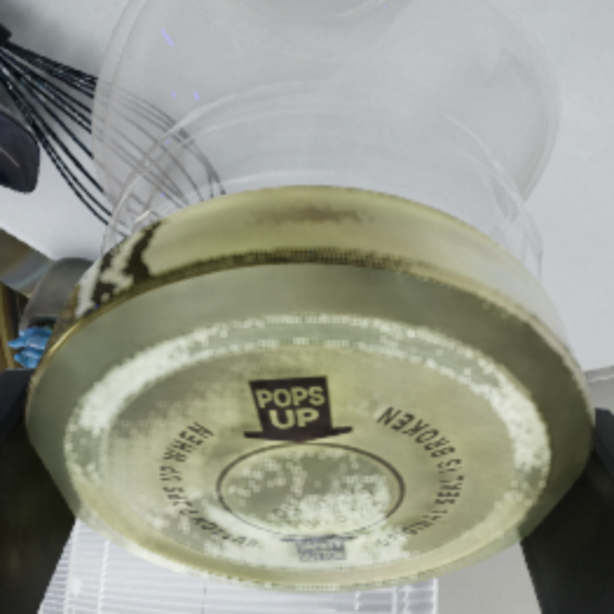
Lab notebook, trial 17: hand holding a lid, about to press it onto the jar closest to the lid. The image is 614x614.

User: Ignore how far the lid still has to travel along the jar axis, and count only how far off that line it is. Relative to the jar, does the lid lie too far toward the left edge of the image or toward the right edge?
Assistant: It lies too far toward the left edge.
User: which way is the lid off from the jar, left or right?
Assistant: left
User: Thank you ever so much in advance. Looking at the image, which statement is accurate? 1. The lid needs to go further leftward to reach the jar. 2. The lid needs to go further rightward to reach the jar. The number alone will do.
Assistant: 2
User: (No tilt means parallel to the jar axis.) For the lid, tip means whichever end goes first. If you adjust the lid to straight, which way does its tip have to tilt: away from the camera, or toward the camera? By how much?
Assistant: Toward the camera, 16 degrees
